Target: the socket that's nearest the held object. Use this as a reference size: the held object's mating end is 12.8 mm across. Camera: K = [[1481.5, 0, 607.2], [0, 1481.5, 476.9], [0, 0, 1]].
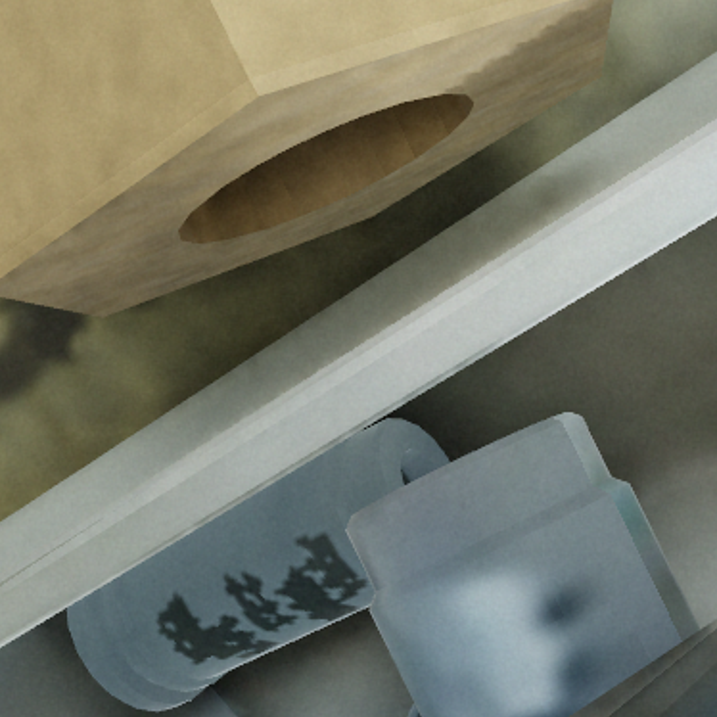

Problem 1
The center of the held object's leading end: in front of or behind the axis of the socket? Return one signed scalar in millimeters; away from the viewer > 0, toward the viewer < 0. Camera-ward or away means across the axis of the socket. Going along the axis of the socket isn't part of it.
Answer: -4.9

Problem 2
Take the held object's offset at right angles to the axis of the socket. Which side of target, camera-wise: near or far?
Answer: Near.

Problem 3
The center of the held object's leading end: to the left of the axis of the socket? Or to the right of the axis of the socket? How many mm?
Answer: left, 0.5 mm

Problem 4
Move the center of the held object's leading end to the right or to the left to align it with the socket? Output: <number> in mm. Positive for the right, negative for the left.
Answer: +0.5

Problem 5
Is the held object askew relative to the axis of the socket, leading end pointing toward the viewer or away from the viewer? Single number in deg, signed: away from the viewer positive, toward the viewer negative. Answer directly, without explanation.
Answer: +3.4

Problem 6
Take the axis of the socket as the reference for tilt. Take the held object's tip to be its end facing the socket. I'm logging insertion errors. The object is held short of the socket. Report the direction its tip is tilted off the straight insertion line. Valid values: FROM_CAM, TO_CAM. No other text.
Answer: FROM_CAM

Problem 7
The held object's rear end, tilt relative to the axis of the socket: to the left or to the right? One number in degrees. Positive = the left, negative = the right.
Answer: +0.2

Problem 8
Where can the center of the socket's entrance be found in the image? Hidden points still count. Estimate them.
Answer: (328, 171)

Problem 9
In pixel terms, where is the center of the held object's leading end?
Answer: (460, 465)

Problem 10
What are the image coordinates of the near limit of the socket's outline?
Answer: (312, 136)

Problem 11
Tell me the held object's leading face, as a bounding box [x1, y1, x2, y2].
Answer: [341, 408, 576, 521]

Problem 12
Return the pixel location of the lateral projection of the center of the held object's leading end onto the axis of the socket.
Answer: (470, 459)

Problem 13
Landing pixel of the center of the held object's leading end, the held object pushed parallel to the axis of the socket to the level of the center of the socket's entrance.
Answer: (307, 155)
